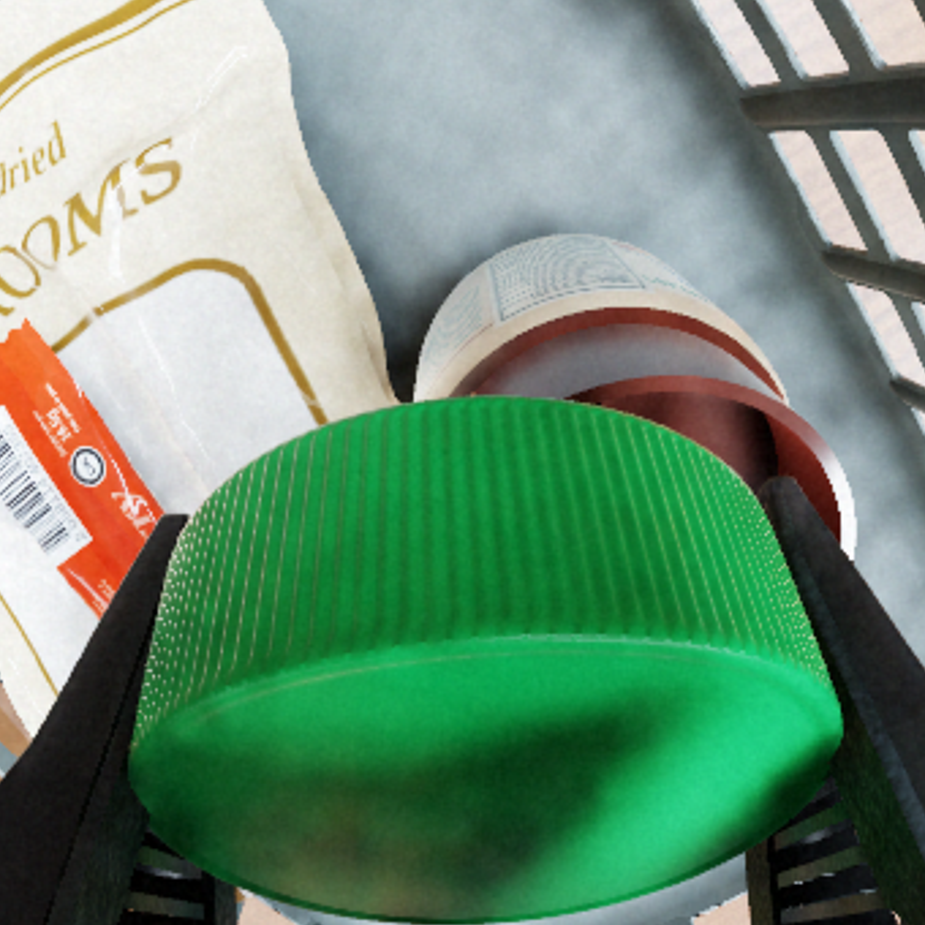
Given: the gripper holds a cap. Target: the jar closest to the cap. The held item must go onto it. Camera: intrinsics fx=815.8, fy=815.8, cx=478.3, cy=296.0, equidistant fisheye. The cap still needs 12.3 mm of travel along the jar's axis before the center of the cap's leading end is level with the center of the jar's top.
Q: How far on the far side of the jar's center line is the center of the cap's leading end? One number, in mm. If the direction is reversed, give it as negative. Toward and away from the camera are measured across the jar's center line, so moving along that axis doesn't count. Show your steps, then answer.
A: Leading end at (475, 634), jar at (647, 589)
Gap along the axis ≈ 12.3 mm
Pushed straight on, it lands at (473, 574)
Its miss has a component of 53.3 px nearer to the camera
Scale that way ≈ 6.45 px/mm
Offset = 53.3 / 6.45 = 8.3 mm
=> -8.3
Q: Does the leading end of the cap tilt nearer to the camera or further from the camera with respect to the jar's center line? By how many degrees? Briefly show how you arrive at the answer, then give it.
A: If it were straight, the cap would be seen about 37° from end-on
It's seen about 54° from end-on
Its rear end leans 54 - 37 = 17° further from the camera, so its leading end points nearer to the camera
=> Nearer, 17 degrees
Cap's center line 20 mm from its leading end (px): (489, 795)
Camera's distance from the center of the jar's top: 10.7 cm
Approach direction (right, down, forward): [-0.03, -0.23, 0.97]
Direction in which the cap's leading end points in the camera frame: [-0.06, -0.50, 0.86]
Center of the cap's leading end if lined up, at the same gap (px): (669, 647)
